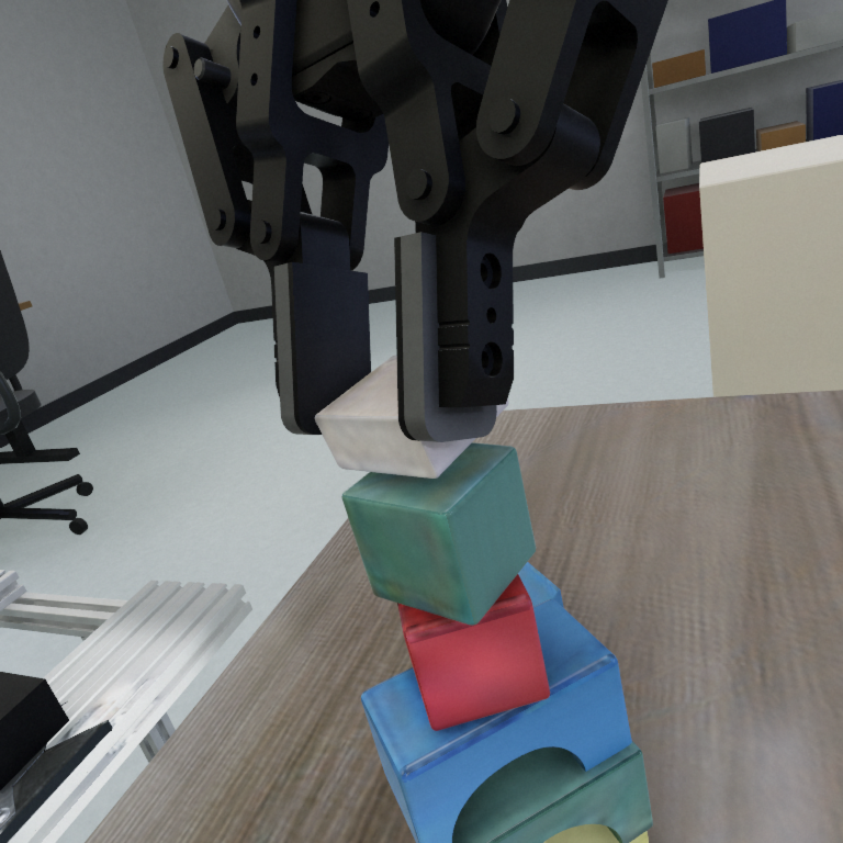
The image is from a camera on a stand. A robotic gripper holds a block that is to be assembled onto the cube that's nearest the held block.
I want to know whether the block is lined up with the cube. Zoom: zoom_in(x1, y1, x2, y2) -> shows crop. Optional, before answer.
zoom_in(260, 280, 610, 630)
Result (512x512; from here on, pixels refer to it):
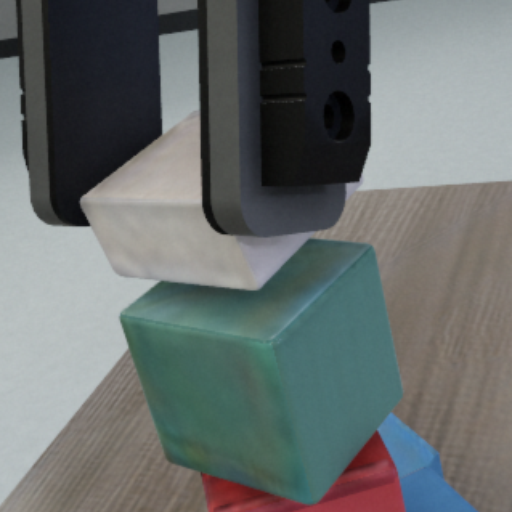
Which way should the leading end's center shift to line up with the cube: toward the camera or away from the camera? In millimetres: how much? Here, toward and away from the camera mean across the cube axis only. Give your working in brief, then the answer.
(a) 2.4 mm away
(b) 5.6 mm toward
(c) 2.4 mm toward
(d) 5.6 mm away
Leading end at (240, 231), cube at (245, 276)
Gap along the axis ≈ 5.1 mm
Pushed straight on, it lands at (247, 260)
Its miss has a component of 15.5 px away from the camera
Scale that way ≈ 2.79 px/mm
Offset = 15.5 / 2.79 = 5.6 mm
=> b
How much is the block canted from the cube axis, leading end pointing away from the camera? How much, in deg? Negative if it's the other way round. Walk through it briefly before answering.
Leading end at (240, 231)
10 mm back along its center line: (216, 176)
If it were straight, that would be at (225, 172)
The difference has a component of 0.9 px toward the camera
At about 2.24 px/mm, that's 0.9 / 2.24 = 0.4 mm
Its rear end leans asin(0.4 / 10) = 2° that way, so its leading end points away from the camera
=> 2
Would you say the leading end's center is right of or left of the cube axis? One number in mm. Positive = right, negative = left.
0.9
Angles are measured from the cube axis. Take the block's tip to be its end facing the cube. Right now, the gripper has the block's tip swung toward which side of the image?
Right
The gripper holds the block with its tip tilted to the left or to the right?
The tip is tilted to the right.
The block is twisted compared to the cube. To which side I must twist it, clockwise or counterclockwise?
Counterclockwise
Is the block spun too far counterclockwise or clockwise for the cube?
Clockwise
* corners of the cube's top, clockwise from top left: (110, 313), (225, 226), (379, 240), (272, 342)
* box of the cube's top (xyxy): [110, 226, 379, 342]
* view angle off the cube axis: 64°
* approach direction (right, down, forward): [0.23, 0.90, 0.37]
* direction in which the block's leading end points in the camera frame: [0.35, 0.84, 0.41]
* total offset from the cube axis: 5.6 mm
